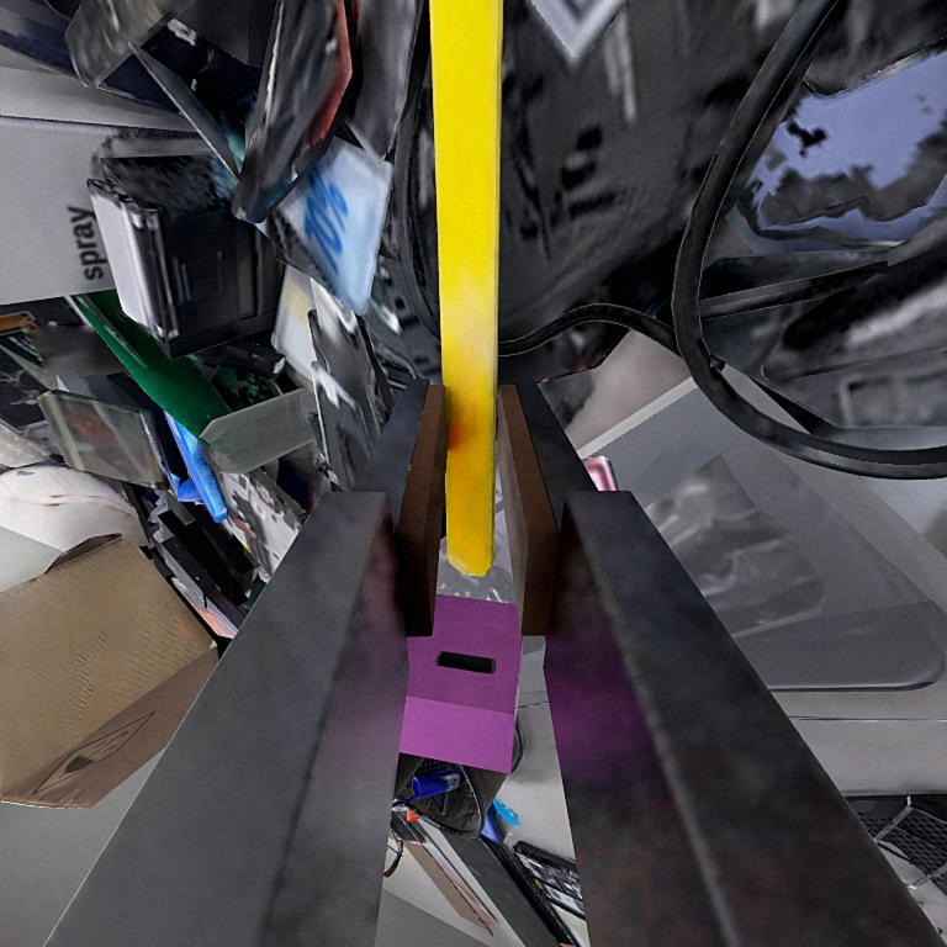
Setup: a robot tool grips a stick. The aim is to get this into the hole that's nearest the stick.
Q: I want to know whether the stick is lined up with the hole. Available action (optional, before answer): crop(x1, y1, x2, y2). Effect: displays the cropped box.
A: crop(360, 350, 700, 690)
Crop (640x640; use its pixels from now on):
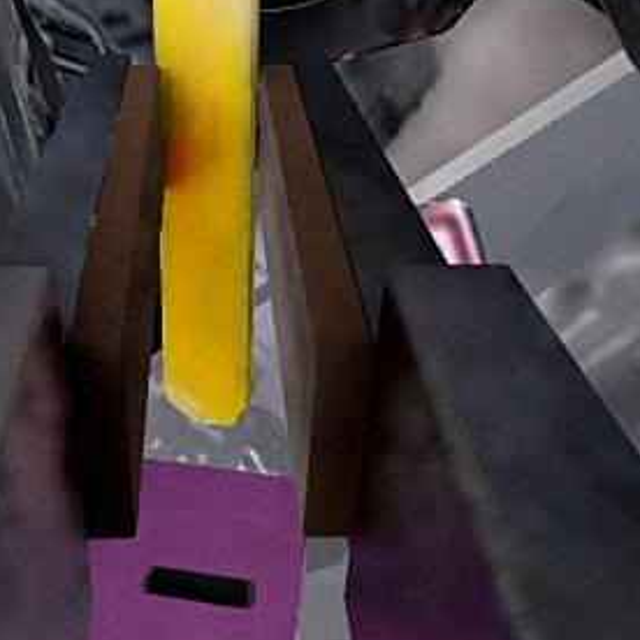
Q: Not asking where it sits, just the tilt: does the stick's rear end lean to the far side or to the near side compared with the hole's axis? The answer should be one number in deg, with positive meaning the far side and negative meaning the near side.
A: 1.6
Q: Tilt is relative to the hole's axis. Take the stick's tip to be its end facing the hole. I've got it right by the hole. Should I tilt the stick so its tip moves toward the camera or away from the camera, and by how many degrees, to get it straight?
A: Tip away from the camera, 1.6°
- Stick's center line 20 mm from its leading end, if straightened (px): (200, 298)
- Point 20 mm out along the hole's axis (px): (194, 492)
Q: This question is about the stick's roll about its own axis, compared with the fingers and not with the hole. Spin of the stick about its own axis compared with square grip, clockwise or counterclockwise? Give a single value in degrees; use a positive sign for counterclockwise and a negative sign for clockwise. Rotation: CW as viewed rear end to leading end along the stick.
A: -26.9
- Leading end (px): (204, 423)
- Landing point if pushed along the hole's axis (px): (209, 563)
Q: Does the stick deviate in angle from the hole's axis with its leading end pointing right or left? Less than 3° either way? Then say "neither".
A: neither
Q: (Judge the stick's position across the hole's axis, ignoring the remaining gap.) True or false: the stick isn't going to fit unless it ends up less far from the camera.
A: True
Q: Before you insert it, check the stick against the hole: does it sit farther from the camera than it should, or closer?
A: Farther
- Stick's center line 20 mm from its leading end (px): (202, 295)
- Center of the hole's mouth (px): (199, 587)
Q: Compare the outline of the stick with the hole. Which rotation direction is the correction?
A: Counterclockwise
